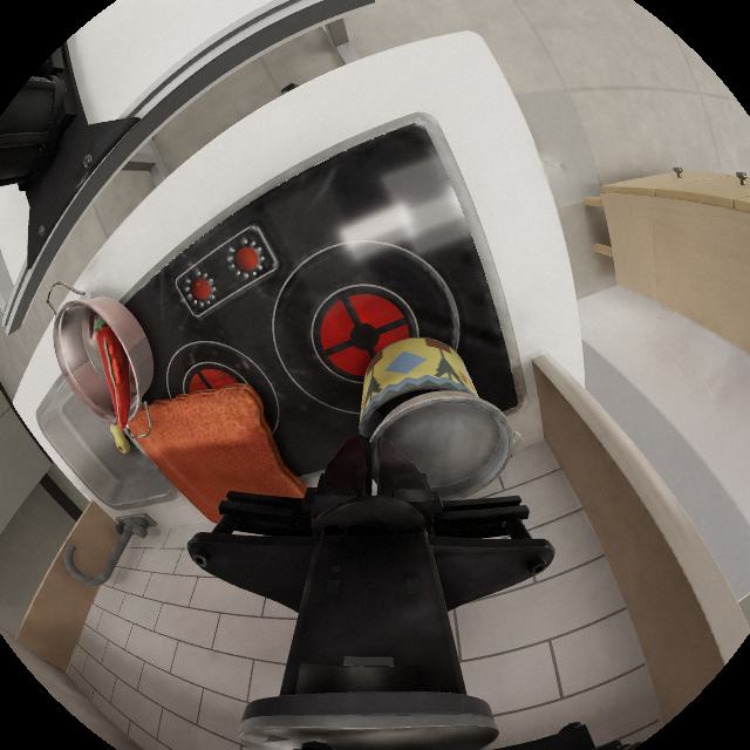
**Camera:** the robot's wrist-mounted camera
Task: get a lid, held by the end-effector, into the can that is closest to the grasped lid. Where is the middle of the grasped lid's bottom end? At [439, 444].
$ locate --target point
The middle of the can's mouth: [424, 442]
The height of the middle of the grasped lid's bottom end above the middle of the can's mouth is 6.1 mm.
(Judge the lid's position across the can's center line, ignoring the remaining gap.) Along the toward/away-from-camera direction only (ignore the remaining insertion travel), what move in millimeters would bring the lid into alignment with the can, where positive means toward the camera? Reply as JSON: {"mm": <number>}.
{"mm": -3}
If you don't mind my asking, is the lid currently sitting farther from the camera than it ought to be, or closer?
closer
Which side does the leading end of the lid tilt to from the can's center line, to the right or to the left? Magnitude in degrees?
Left, 1°
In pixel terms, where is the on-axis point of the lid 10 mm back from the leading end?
[442, 460]
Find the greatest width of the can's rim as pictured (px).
123 px
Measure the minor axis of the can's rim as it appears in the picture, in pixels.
91 px
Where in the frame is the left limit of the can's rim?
[364, 452]
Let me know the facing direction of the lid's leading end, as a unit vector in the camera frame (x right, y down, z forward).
[0.01, -0.50, 0.87]
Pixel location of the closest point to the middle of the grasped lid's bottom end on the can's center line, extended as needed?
[426, 451]
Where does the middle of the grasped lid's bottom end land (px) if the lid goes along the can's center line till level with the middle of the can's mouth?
[437, 435]
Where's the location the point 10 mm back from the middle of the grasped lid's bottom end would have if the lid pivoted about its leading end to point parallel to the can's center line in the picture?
[441, 460]
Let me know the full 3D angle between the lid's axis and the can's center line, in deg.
1°
